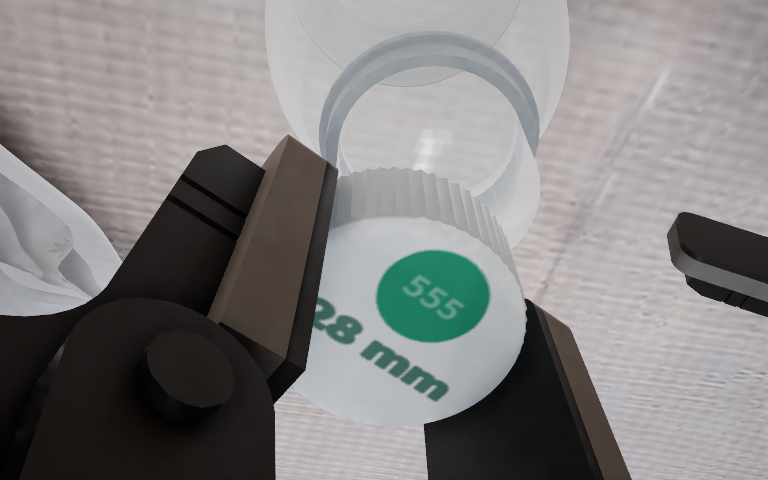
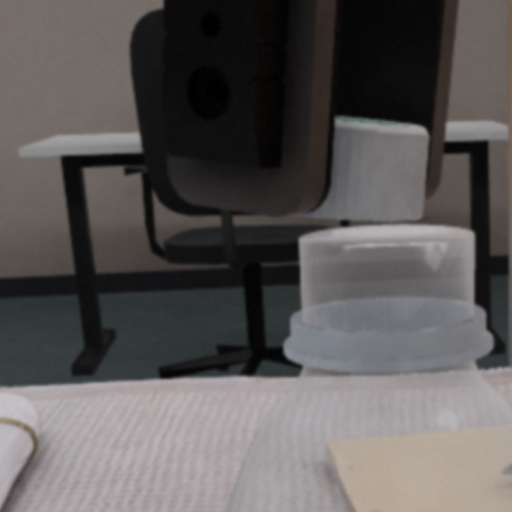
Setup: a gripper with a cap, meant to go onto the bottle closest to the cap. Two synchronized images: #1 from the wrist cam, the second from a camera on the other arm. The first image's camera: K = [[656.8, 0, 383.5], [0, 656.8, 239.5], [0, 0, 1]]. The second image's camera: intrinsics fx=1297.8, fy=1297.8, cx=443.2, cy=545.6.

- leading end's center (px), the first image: [391, 273]
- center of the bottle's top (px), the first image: [436, 200]
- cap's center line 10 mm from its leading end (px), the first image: [391, 321]
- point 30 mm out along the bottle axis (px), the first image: [452, 386]
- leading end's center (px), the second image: [319, 208]
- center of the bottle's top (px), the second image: [387, 235]
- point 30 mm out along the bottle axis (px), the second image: [377, 16]
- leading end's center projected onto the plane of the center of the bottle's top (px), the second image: [321, 234]
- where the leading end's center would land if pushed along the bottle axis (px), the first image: [391, 255]

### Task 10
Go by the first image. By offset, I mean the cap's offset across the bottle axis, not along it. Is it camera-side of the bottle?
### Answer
No.

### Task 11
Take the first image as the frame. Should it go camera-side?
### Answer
Yes.

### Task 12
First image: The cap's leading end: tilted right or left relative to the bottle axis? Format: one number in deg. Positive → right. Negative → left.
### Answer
-1

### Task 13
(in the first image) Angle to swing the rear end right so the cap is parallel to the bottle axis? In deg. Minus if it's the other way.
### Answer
-1

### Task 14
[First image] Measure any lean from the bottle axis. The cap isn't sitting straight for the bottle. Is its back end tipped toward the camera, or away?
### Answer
Toward

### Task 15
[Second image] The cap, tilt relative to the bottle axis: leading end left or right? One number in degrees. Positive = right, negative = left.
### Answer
-7
